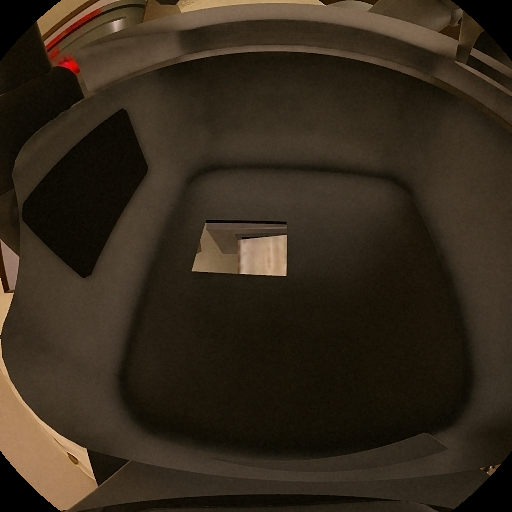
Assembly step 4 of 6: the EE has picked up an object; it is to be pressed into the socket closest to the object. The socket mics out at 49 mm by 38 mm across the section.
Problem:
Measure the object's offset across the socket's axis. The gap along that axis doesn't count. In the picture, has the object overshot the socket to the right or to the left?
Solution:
It has overshot to the right.
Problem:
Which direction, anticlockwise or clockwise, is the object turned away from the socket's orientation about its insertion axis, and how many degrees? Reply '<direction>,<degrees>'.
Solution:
anticlockwise,12
